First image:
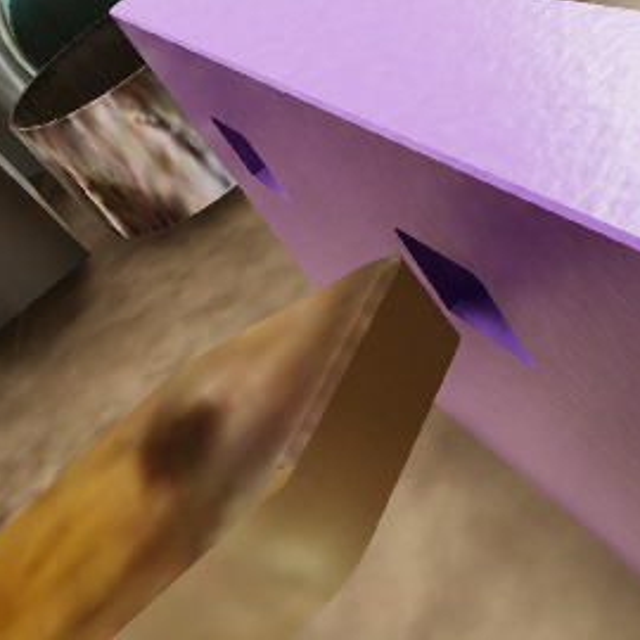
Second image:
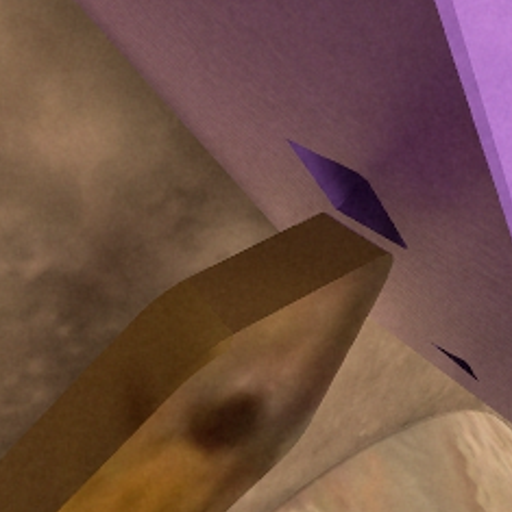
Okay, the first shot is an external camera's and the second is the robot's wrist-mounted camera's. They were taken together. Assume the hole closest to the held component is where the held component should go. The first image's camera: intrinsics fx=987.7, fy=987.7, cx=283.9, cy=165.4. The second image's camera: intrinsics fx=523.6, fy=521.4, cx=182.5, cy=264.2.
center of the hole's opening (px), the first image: [461, 295]
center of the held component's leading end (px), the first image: [428, 291]
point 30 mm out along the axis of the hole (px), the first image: [264, 474]
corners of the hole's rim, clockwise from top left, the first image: [390, 223], [478, 276], [539, 373], [448, 310]
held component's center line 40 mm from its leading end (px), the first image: [157, 552]
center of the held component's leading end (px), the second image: [360, 234]
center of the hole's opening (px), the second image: [348, 195]
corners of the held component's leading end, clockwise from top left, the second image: [323, 206], [392, 250], [401, 264], [334, 220]
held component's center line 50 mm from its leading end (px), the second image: [116, 483]
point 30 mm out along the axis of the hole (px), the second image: [206, 349]
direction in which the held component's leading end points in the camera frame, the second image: [0.68, -0.73, -0.08]
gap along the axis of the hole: 3.4 mm
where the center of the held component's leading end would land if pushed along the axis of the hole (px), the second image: [377, 215]
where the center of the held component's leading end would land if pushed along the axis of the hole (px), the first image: [451, 271]
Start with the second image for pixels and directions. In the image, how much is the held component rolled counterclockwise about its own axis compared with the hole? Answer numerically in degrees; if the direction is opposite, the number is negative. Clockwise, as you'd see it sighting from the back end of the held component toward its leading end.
1
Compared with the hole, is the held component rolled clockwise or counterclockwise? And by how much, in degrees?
counterclockwise, 1 degree
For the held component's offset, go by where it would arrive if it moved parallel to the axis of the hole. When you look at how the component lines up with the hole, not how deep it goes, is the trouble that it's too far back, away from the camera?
No
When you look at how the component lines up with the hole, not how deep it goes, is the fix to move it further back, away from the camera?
Yes
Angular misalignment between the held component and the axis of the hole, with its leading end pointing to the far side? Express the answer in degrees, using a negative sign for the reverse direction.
-2
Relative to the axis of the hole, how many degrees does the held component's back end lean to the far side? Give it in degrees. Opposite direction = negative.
2
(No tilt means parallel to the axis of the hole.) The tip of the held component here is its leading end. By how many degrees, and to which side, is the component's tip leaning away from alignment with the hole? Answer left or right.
2 degrees, right
